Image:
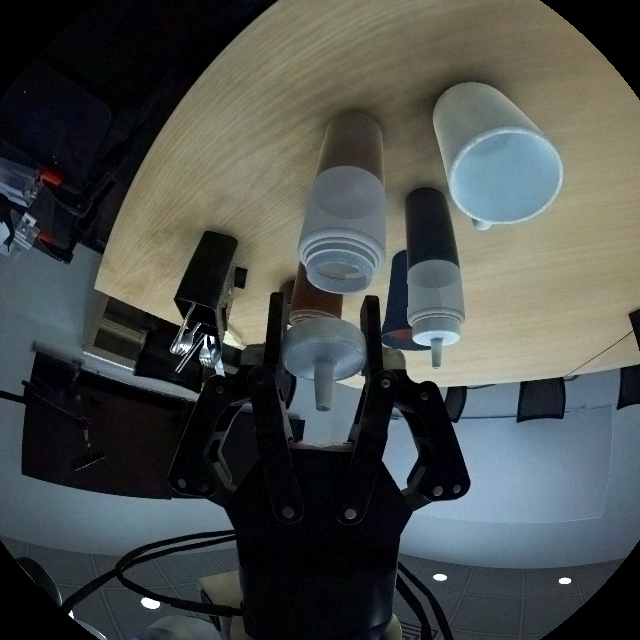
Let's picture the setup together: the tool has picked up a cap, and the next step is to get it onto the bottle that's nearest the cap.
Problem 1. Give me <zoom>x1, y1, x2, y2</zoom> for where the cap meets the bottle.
<zoom>190, 220, 430, 460</zoom>
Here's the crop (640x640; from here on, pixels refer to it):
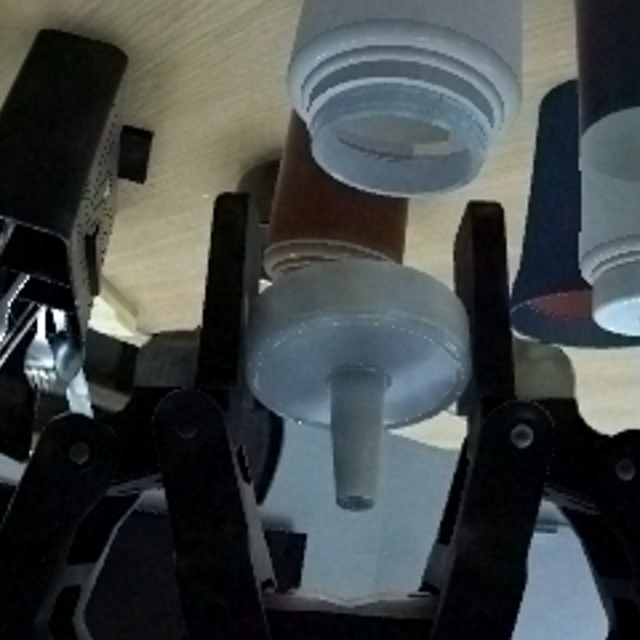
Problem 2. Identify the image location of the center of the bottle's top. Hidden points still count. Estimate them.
(396, 158)
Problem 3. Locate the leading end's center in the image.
(357, 331)
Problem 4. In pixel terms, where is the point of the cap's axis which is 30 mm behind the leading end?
(356, 484)
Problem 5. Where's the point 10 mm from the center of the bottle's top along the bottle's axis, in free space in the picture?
(390, 203)
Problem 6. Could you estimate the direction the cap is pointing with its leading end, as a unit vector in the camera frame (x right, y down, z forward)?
[0.01, -0.75, 0.66]
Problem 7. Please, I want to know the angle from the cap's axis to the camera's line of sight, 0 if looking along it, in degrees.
54°
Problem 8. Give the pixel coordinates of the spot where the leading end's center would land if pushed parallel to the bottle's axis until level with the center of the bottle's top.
(379, 162)
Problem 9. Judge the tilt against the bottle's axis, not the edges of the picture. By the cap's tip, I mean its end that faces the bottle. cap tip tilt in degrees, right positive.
-6
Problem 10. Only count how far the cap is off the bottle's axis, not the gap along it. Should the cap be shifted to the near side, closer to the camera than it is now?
Yes
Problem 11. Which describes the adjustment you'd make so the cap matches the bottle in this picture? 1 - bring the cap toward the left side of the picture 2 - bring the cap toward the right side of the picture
2
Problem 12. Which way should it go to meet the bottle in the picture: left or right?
Right
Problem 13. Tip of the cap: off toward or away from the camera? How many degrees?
Away, 21°
